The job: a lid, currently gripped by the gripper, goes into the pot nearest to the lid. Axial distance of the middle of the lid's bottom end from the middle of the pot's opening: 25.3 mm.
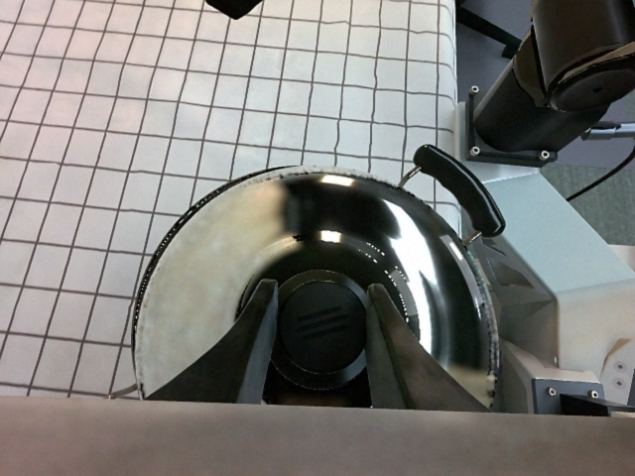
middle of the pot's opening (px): x=299, y=316
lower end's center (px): x=318, y=328
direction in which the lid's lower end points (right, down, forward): [-0.02, 0.28, 0.96]
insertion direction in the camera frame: [-0.01, 0.26, 0.97]
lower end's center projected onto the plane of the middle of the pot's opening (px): x=317, y=328
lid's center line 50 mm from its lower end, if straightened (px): x=319, y=327
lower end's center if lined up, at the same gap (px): x=298, y=315

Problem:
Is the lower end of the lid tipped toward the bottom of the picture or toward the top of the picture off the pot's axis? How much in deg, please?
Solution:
down, 1 degree

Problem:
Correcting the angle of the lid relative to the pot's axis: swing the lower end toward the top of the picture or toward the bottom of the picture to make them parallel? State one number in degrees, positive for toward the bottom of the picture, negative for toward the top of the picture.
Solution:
-1

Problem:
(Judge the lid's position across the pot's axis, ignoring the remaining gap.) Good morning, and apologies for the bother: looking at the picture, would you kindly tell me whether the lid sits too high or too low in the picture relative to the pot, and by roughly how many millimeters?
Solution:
Too low, by 8 mm

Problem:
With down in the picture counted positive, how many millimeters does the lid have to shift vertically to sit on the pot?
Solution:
-8 mm

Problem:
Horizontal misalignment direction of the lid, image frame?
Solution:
right

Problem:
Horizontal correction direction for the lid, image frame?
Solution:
left
